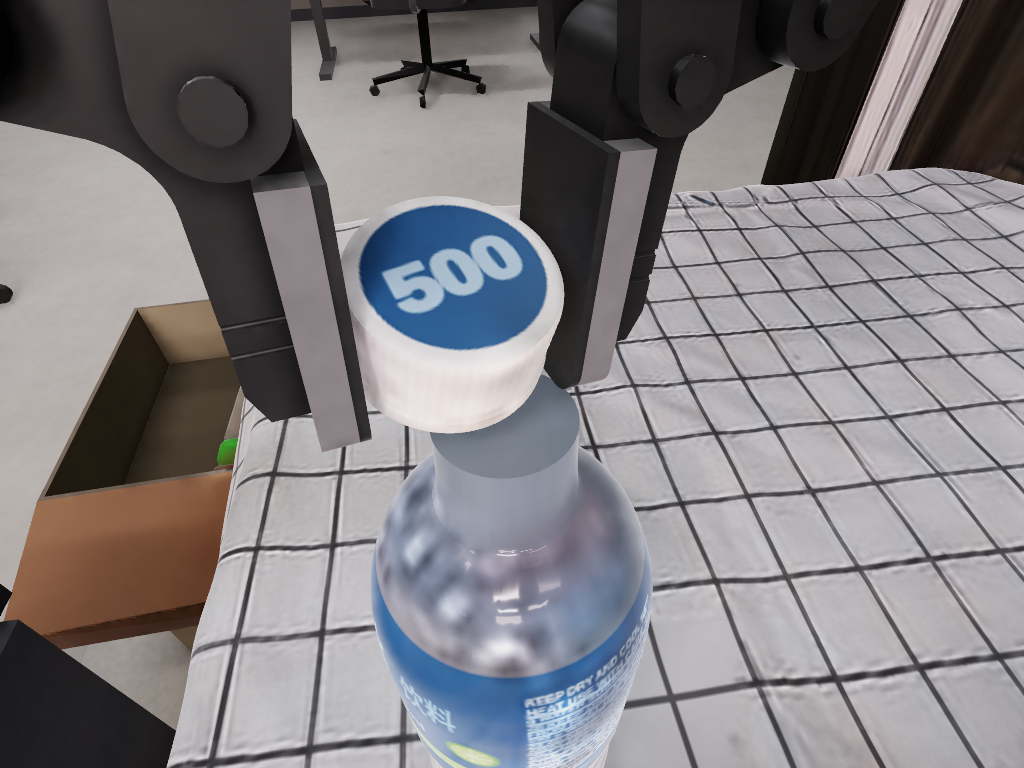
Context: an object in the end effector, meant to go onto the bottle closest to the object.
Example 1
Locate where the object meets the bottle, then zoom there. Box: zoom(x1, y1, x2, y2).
zoom(220, 220, 590, 590)
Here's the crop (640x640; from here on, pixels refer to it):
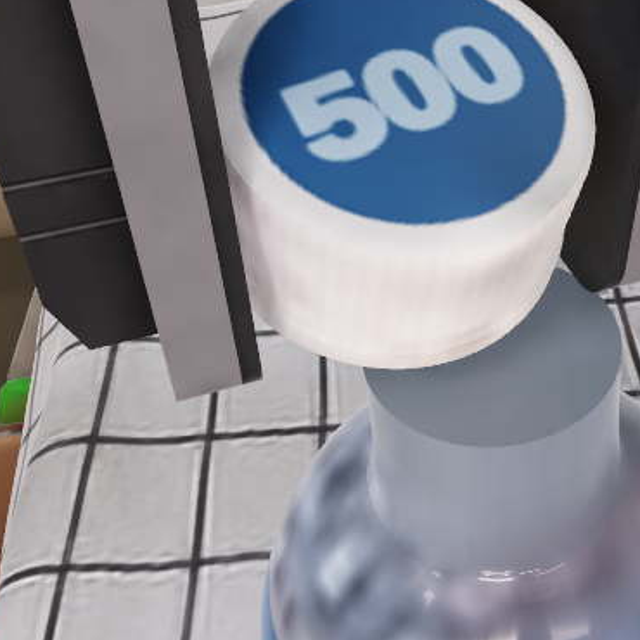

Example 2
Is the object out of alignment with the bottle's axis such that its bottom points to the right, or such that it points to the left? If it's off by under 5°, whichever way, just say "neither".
left

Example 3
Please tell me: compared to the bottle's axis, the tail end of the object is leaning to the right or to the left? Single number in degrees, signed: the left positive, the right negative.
-10

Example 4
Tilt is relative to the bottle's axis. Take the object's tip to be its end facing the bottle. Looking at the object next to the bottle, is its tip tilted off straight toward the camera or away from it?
Its tip is tilted off away from the camera.

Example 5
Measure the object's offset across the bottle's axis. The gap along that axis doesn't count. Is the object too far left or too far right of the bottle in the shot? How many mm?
Left, 8.3 mm

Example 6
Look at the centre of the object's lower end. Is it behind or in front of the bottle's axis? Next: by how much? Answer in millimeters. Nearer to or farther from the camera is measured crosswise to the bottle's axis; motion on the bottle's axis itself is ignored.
5.6 mm behind

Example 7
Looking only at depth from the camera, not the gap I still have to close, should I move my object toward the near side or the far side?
Toward the near side.

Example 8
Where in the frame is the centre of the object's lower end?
(390, 214)

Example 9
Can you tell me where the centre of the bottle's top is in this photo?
(491, 342)

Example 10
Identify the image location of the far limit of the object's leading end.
(390, 83)

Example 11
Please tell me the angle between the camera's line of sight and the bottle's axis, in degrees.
43

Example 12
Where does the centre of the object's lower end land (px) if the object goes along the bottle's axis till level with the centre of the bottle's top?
(403, 309)

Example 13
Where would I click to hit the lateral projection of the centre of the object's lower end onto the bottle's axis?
(487, 246)
